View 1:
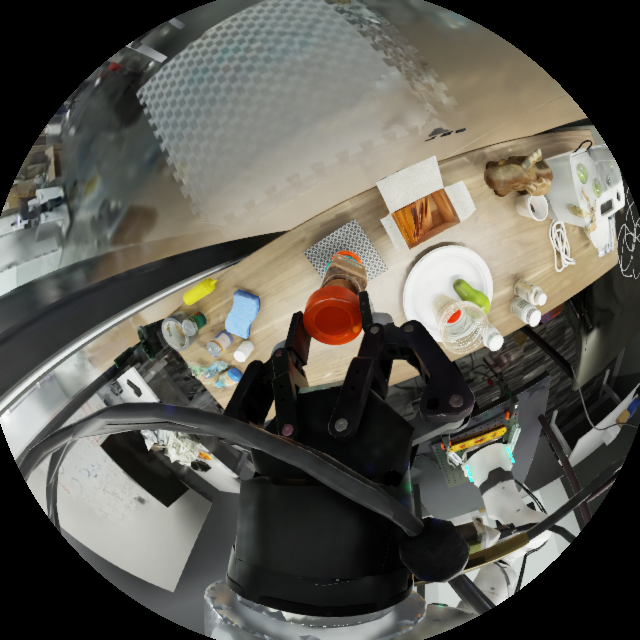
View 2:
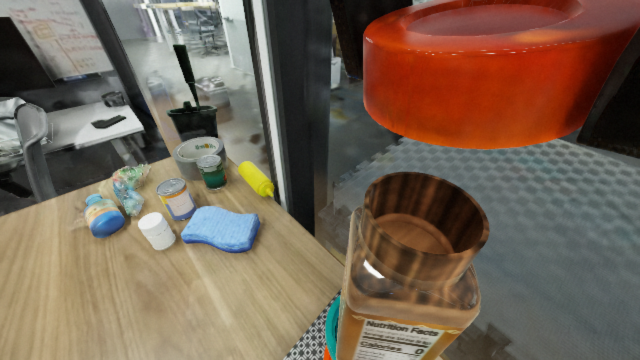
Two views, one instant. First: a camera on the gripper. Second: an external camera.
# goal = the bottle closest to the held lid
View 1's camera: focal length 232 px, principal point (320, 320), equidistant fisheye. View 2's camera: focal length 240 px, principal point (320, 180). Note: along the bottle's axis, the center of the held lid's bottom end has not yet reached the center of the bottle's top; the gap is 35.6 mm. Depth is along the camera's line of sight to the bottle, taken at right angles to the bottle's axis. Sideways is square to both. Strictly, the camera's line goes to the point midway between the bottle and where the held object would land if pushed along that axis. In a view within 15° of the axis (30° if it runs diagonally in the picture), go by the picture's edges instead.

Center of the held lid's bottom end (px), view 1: (334, 311)
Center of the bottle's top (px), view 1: (340, 297)
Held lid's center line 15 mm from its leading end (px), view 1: (333, 322)
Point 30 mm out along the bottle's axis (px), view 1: (337, 309)
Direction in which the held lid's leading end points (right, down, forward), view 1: [0.12, -0.56, 0.82]
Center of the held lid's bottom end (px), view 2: (461, 91)
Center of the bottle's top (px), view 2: (423, 207)
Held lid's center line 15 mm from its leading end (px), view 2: (479, 14)
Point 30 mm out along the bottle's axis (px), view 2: (458, 118)
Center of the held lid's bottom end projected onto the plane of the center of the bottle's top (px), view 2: (420, 202)
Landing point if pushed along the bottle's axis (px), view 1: (337, 296)
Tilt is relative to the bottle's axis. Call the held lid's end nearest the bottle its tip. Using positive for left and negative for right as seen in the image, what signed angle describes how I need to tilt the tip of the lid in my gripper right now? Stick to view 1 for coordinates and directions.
-3°
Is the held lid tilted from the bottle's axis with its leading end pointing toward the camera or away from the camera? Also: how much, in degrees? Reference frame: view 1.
Toward, 10°
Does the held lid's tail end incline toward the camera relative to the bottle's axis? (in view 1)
No
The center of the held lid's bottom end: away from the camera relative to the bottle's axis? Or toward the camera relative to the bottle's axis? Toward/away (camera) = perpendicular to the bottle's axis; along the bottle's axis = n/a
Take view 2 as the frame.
Away
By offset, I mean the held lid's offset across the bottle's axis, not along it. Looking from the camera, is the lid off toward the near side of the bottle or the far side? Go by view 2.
Far side
